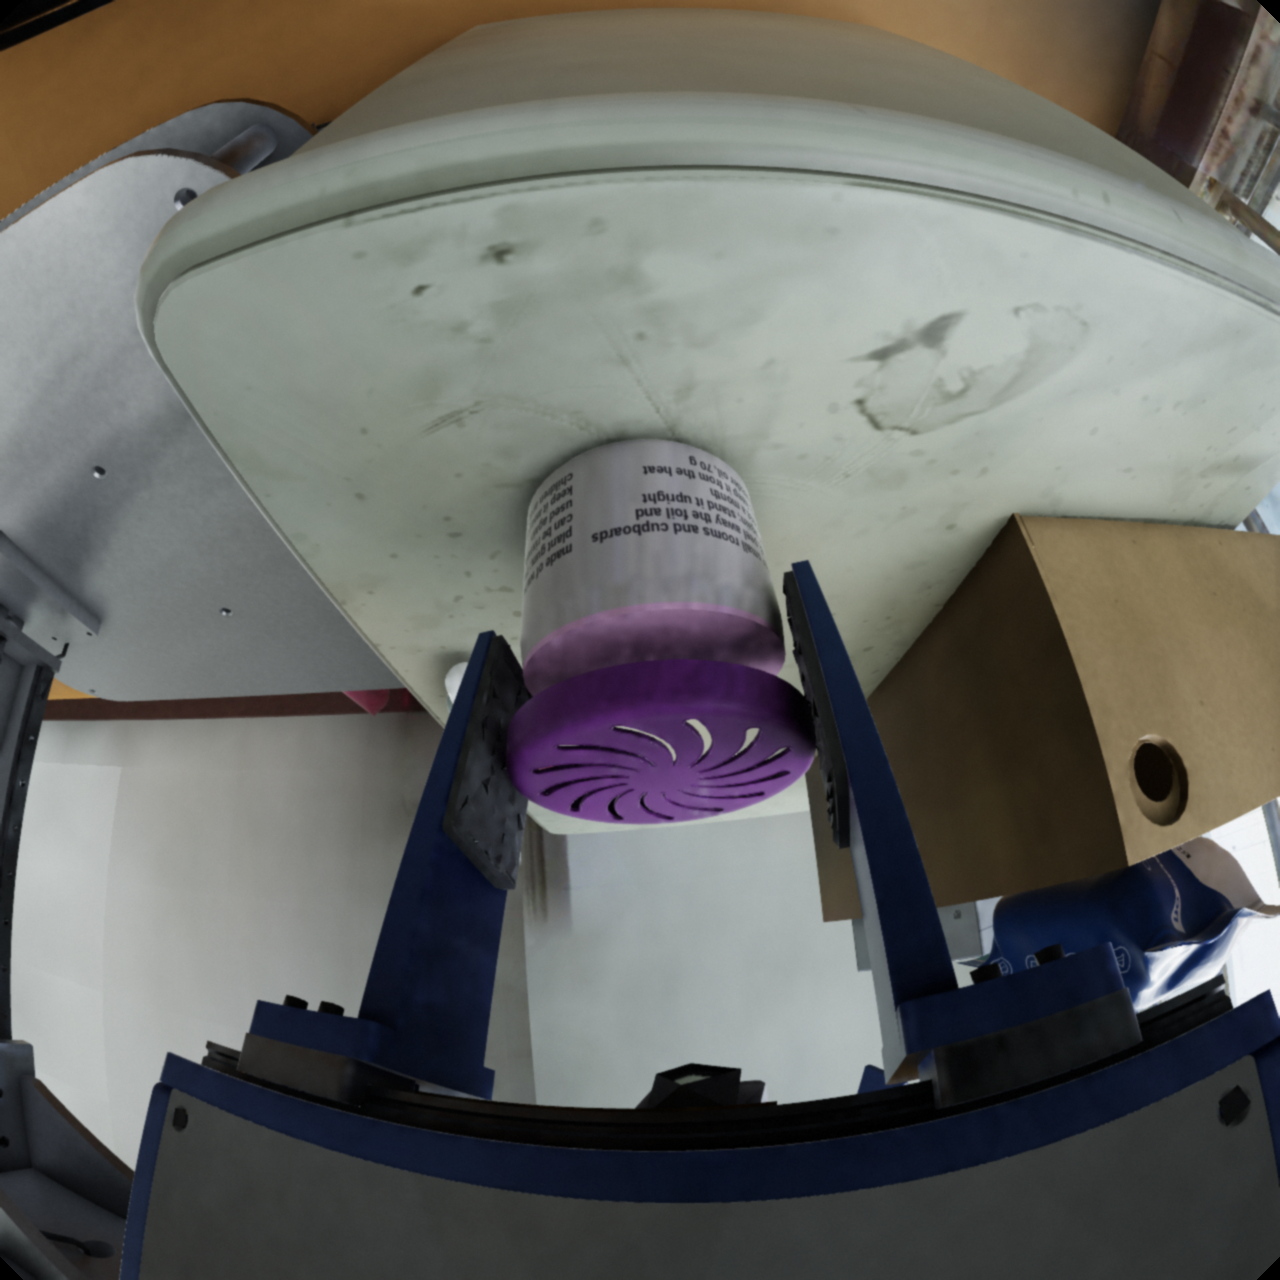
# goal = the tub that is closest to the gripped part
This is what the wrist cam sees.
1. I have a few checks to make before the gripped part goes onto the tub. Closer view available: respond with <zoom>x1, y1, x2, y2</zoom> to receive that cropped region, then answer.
<zoom>410, 410, 940, 940</zoom>
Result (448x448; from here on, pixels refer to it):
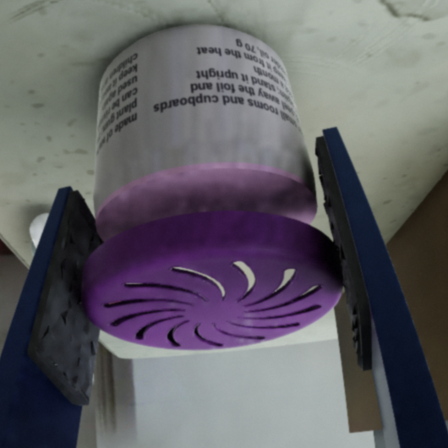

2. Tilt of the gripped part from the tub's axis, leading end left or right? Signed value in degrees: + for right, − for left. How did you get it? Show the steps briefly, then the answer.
Leading end at [211, 281]
10 mm back along its center line: [214, 319]
If it were straight, that would be at [215, 320]
The difference has a component of 0.8 px left
At about 4.26 px/mm, that's 0.8 / 4.26 = 0.2 mm
Its tail end leans asin(0.2 / 10) = 1° that way, so its leading end points right
Answer: 1

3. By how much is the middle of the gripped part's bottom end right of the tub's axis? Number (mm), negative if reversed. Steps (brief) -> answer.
Leading end at [211, 281], tub at [207, 225]
Gap along the axis ≈ 15.1 mm
Pushed straight on, it lands at [206, 224]
Its miss has a component of 1.3 px left
Scale that way ≈ 3.93 px/mm
Offset = 1.3 / 3.93 = 0.3 mm
Answer: -0.3

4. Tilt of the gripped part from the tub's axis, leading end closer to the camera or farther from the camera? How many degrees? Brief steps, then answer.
If it were straight, the gripped part would be seen about 72° from end-on
It's seen about 65° from end-on
Its tail end leans 72 - 65 = 7° closer to the camera, so its leading end points farther from the camera
Answer: farther, 7 degrees
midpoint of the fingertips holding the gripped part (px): [204, 198]
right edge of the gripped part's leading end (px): [337, 268]
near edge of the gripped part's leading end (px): [205, 211]
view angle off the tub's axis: 66 degrees
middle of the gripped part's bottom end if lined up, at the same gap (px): [213, 281]
